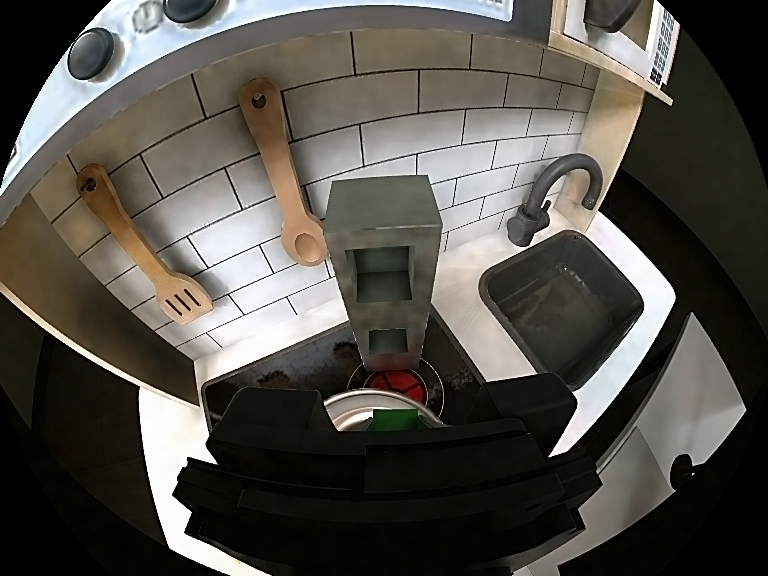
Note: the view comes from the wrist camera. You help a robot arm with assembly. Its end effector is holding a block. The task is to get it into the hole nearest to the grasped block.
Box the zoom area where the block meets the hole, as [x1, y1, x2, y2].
[310, 310, 460, 460]
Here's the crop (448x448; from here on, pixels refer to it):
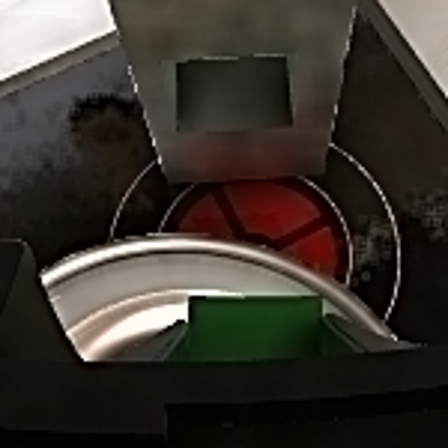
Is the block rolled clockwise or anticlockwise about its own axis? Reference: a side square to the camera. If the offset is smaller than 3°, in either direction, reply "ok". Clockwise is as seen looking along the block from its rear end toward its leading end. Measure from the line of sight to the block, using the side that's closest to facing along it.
Clockwise
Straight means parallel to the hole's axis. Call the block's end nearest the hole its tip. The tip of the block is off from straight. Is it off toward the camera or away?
away
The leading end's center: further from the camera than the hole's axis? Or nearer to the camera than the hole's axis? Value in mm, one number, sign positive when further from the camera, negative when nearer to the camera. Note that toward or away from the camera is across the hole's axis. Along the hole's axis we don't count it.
0
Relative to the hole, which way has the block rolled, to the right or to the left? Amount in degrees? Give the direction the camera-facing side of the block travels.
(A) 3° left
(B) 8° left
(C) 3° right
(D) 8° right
D
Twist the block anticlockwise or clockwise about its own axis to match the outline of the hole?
Anticlockwise
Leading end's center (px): (245, 326)
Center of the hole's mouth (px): (232, 97)
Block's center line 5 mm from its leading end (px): (246, 347)
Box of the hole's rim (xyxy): [159, 52, 298, 133]
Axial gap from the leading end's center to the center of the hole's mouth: 57 mm
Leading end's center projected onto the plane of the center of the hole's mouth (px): (233, 96)
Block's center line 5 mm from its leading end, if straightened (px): (246, 348)
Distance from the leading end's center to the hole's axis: 0 mm
